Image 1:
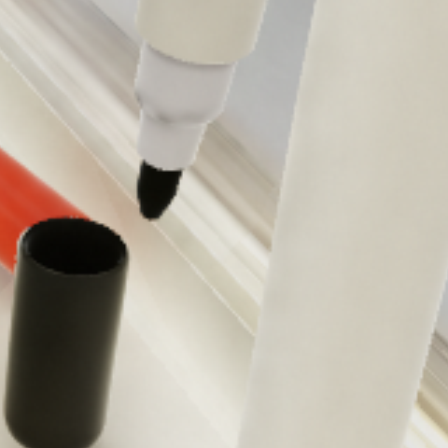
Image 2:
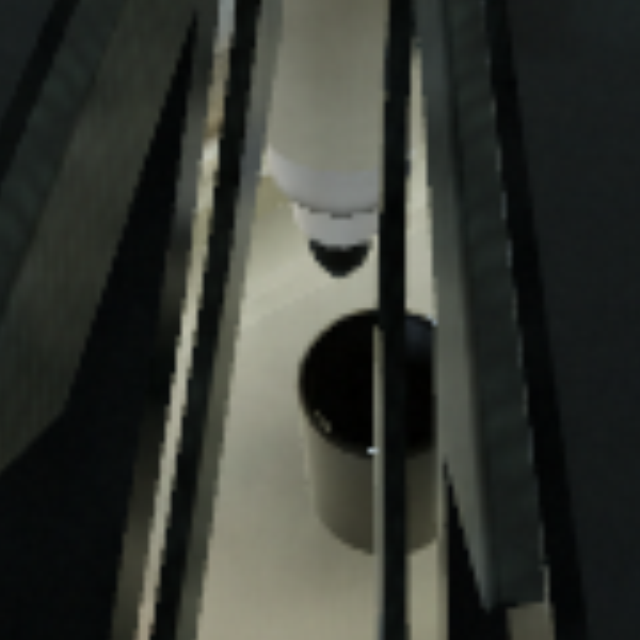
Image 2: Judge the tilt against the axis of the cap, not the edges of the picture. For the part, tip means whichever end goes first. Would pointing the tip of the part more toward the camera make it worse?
Yes
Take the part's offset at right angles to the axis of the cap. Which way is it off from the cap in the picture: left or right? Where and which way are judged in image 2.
Left
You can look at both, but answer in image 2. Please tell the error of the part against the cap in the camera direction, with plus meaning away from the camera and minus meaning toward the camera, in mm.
+7 mm
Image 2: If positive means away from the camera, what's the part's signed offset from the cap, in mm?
+7 mm
